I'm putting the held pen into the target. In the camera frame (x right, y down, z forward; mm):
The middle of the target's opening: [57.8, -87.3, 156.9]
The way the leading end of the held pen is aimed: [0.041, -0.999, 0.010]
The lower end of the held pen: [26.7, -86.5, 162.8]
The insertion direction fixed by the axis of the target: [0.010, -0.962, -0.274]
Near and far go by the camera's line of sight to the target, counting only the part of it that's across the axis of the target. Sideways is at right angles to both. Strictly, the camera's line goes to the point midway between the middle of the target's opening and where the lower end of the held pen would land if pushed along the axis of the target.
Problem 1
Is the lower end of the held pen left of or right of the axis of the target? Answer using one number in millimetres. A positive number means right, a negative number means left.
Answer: -31

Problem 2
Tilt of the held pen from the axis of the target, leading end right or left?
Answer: Left

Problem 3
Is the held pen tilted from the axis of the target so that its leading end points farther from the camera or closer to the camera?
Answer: Farther
